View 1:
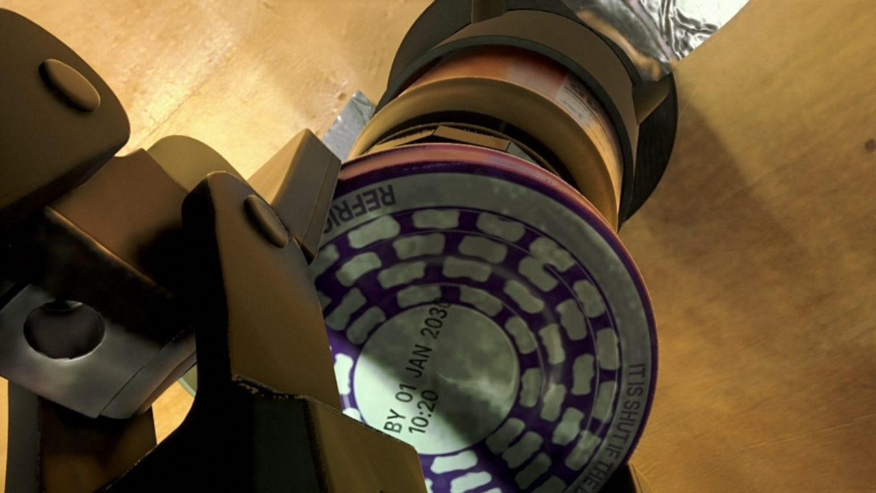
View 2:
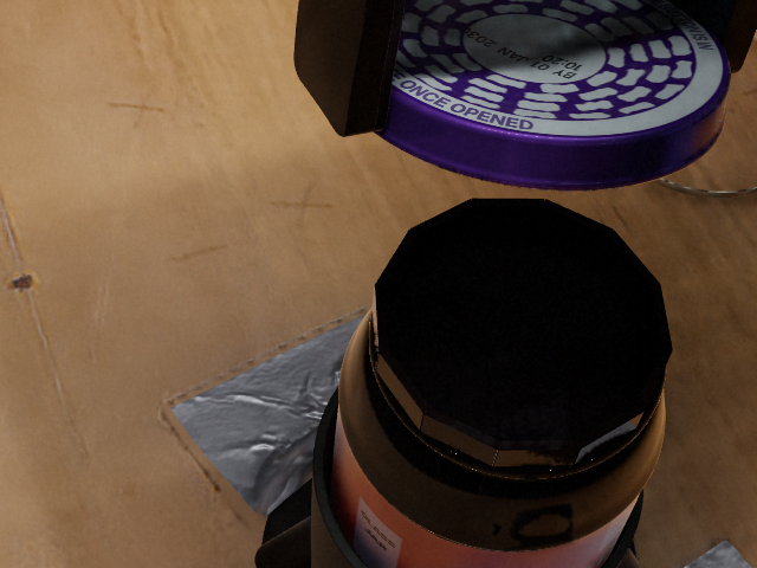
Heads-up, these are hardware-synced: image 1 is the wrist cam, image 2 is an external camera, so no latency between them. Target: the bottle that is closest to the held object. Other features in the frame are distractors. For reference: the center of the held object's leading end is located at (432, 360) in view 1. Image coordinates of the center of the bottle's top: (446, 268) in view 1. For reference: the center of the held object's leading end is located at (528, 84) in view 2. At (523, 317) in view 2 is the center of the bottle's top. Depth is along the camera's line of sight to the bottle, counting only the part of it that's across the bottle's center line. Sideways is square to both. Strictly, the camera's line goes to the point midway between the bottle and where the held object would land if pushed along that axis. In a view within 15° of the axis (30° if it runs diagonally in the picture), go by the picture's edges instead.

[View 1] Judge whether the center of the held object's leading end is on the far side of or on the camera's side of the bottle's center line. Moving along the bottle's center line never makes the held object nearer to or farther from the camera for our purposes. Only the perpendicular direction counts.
camera's side
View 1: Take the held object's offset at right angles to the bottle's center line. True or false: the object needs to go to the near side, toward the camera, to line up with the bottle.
False
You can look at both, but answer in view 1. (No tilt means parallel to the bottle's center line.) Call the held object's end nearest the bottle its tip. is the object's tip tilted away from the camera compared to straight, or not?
yes
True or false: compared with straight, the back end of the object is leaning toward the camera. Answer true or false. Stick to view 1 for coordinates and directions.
true
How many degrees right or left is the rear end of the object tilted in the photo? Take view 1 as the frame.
16° right.
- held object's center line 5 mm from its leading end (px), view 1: (435, 374)
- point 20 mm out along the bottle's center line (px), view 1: (424, 310)
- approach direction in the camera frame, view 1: [0.22, -0.39, 0.90]
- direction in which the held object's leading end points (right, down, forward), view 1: [-0.12, -0.31, 0.94]
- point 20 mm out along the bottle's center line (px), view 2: (539, 261)
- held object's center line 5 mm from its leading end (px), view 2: (532, 58)
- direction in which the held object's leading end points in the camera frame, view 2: [-0.08, 0.80, 0.60]
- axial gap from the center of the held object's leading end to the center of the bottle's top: 55.6 mm
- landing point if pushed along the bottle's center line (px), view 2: (485, 263)
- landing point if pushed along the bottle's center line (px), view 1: (491, 227)
